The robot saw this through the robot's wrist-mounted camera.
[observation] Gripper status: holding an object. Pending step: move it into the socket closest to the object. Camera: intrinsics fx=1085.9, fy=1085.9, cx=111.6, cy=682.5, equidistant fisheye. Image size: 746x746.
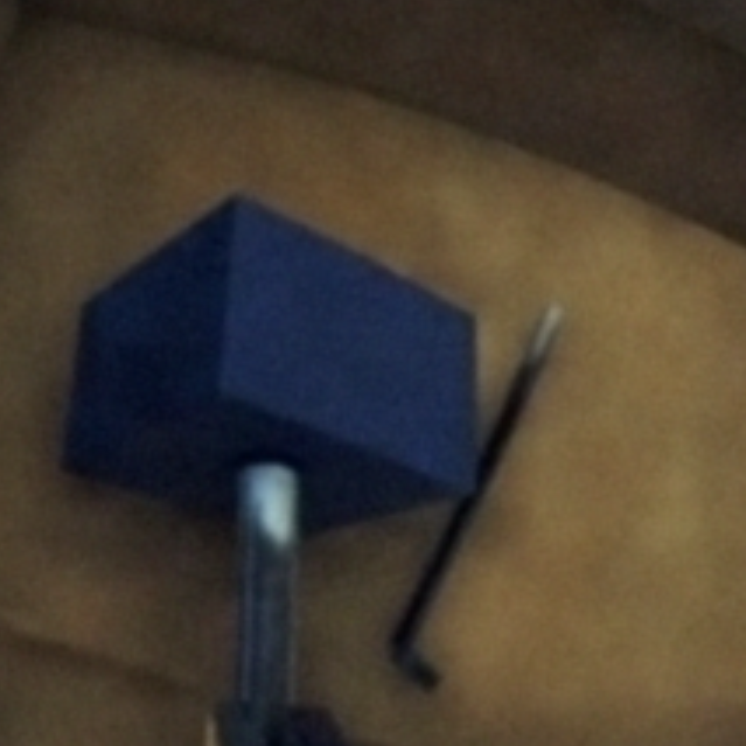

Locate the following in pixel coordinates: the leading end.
(267, 474)

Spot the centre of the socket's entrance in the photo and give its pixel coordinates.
(269, 464)

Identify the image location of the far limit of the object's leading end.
(267, 483)

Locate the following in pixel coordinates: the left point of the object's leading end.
(239, 473)

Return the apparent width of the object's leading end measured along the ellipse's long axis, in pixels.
57 px

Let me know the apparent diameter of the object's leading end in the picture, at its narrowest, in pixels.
20 px

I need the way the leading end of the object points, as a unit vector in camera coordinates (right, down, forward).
[0.05, -0.99, 0.16]

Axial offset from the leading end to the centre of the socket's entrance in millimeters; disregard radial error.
2.4 mm

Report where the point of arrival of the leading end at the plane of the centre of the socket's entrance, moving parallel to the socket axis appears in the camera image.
(268, 461)

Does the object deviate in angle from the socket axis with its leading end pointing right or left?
left

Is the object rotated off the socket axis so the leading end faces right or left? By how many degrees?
left, 4 degrees

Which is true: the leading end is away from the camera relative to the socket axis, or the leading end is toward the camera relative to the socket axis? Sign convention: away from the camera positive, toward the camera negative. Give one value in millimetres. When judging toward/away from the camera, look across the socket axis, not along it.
-1.8

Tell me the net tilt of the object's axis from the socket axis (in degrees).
4 degrees
